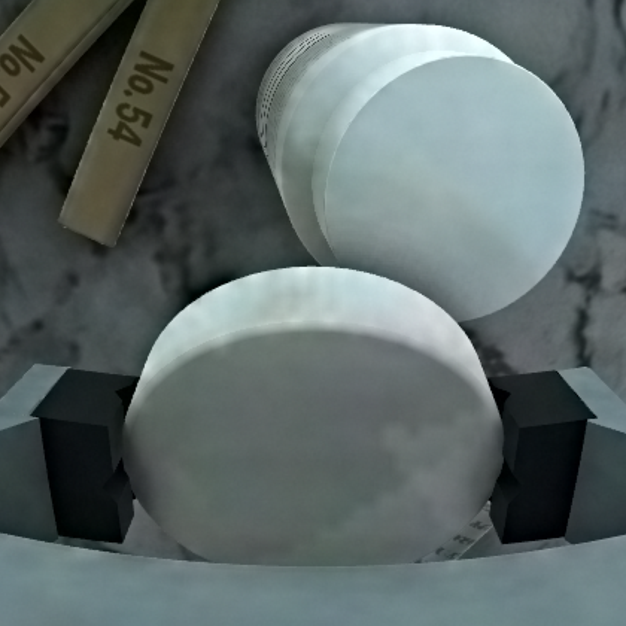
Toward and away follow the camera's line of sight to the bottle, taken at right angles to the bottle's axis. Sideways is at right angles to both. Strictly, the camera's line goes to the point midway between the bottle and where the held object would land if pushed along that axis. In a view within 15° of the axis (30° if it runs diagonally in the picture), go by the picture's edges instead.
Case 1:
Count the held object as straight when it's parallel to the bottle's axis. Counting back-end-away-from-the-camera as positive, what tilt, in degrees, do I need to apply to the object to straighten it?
-2 degrees
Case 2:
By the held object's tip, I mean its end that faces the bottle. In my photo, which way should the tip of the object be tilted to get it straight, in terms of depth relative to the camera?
Away from the camera
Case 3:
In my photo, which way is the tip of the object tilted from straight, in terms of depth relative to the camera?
Toward the camera
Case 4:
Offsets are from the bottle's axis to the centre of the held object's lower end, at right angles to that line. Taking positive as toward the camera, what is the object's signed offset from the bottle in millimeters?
-12 mm
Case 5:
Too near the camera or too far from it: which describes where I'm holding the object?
Too far from it.
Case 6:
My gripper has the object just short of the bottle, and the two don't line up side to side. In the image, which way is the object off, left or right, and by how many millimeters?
Left, 34 mm
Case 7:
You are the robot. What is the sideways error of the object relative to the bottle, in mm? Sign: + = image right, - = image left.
-34 mm
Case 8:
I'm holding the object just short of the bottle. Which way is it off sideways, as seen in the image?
Left.
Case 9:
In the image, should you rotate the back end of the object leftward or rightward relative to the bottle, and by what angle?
Rightward, 10°
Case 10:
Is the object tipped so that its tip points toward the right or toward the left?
Its tip points toward the right.
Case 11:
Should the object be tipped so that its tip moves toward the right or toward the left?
Its tip should move toward the left.
